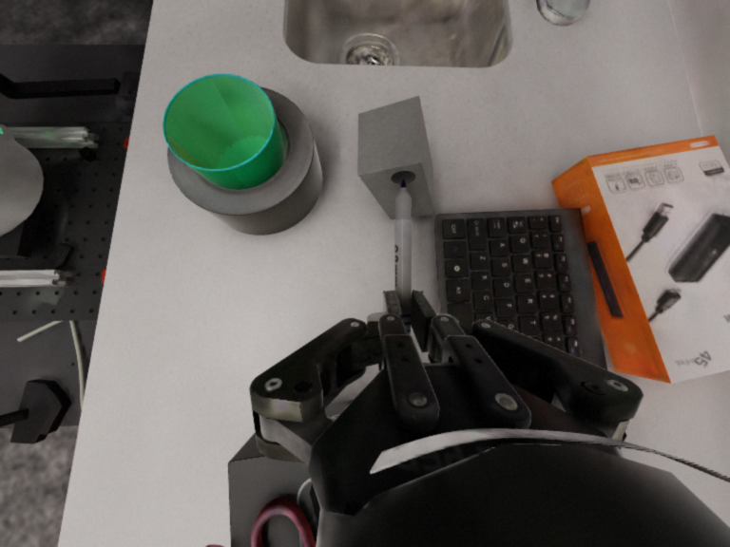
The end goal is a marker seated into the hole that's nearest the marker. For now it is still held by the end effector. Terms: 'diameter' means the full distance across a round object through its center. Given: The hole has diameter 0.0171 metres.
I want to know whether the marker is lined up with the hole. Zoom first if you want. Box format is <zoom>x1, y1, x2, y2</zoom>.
<zoom>360, 130, 460, 230</zoom>
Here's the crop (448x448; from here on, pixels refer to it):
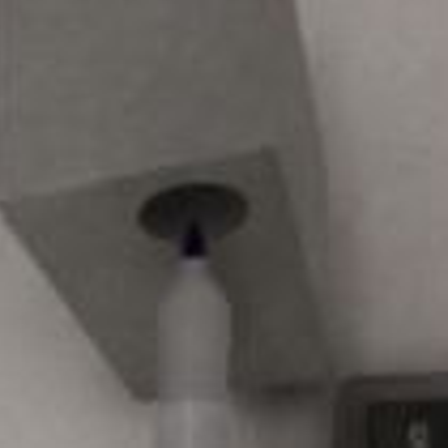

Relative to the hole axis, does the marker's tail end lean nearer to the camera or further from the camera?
Further

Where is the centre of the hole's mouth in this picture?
[193, 214]

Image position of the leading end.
[193, 219]

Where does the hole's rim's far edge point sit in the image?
[193, 242]

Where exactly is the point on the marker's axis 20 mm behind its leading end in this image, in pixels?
[193, 346]

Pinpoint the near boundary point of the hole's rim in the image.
[192, 183]

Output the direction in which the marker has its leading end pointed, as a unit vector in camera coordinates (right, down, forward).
[0.01, -1.00, 0.05]

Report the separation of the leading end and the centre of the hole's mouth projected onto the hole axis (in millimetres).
1.0

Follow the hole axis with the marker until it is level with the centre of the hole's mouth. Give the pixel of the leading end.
[193, 213]

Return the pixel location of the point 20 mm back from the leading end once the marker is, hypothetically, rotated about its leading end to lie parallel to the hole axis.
[196, 340]
